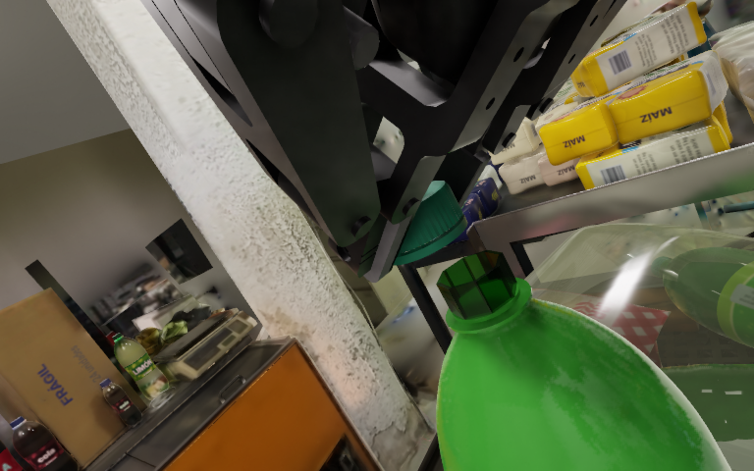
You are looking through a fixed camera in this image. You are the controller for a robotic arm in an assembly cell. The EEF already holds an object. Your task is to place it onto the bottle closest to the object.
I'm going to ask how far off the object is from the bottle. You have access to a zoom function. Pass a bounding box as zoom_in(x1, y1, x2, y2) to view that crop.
zoom_in(320, 180, 530, 390)
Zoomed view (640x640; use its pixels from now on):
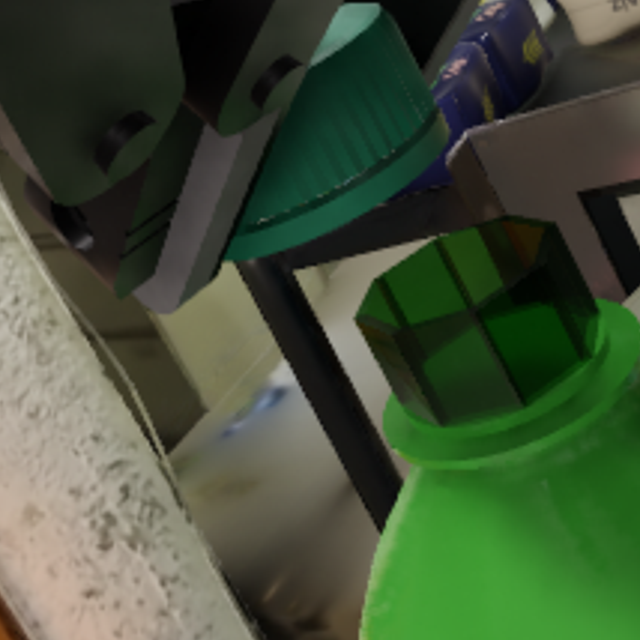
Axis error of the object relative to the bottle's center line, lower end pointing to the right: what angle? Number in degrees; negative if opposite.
-1
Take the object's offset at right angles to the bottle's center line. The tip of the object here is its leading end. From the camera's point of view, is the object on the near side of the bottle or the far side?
The near side.
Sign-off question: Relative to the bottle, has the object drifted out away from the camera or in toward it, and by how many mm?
In toward the camera, 2.8 mm
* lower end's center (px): (321, 186)
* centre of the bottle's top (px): (452, 271)
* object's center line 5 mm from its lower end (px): (302, 149)
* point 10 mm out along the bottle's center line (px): (415, 199)
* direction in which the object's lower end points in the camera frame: [0.47, 0.85, 0.21]
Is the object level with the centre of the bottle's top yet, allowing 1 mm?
no
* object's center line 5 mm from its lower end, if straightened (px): (301, 149)
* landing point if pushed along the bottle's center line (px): (389, 312)
